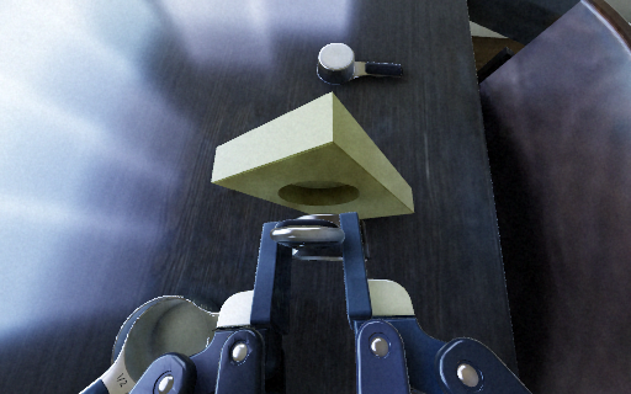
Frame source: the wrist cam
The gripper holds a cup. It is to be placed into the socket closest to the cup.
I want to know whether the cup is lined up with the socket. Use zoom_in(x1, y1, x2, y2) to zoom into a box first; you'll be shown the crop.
zoom_in(240, 130, 410, 300)
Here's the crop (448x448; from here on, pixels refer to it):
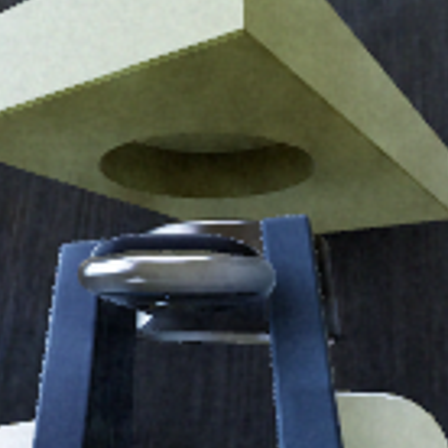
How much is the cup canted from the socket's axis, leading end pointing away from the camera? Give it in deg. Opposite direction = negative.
+1
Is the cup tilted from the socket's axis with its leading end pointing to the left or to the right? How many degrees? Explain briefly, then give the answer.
Leading end at (226, 240)
20 mm back along its center line: (226, 310)
If it were straight, that would be at (226, 311)
The difference has a component of 0.6 px to the left
At about 3.58 px/mm, that's 0.6 / 3.58 = 0.2 mm
Its back end leans asin(0.2 / 20) = 1° that way, so its leading end points to the right
Final answer: right, 1°
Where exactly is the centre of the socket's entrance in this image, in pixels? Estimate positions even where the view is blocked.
(207, 171)
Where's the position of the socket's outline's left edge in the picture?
(100, 171)
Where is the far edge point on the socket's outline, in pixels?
(208, 198)
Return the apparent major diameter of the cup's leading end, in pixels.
198 px
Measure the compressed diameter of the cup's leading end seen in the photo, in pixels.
42 px
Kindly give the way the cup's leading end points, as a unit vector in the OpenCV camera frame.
[0.02, -0.95, 0.31]
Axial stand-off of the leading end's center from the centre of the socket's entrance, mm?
20.0 mm
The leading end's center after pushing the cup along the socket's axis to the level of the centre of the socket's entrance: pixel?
(226, 174)
